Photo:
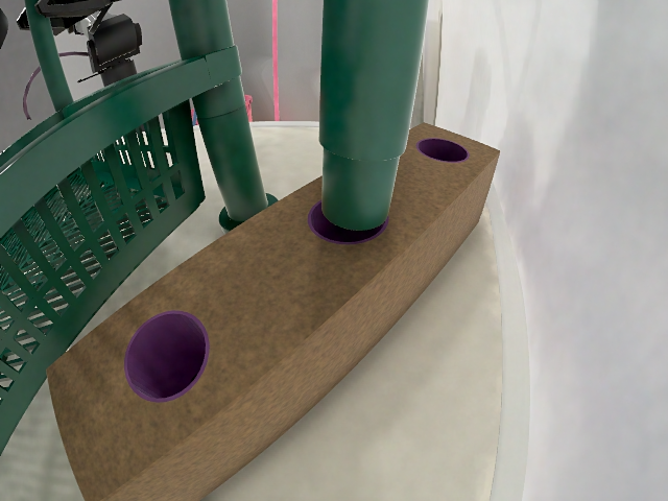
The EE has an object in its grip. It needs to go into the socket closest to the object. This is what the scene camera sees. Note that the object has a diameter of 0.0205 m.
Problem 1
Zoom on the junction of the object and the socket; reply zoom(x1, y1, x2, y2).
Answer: zoom(160, 0, 540, 380)
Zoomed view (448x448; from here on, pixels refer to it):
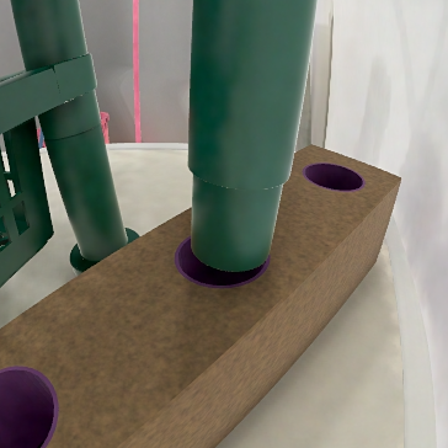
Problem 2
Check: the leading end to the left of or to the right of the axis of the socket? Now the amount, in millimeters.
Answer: Right, 2.0 mm
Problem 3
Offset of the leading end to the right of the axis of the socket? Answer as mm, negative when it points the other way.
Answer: 2.0
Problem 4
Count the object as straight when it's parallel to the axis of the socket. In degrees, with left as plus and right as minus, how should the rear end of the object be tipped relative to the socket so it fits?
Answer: +5.4°
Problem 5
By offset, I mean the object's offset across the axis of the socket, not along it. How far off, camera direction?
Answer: 1.0 mm too close to the camera.
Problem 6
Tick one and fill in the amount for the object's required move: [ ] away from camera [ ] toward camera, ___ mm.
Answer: Away from camera, 1.0 mm
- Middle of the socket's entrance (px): (222, 254)
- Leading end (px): (230, 246)
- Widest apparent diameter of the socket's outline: 88 px
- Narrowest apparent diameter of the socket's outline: 56 px
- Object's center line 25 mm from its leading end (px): (241, 144)
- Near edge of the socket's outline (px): (222, 285)
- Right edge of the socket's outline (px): (266, 254)
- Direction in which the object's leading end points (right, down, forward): [-0.05, 0.71, 0.70]
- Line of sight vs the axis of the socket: 50.9°
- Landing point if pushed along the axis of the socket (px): (230, 257)
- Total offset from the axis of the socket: 2.2 mm
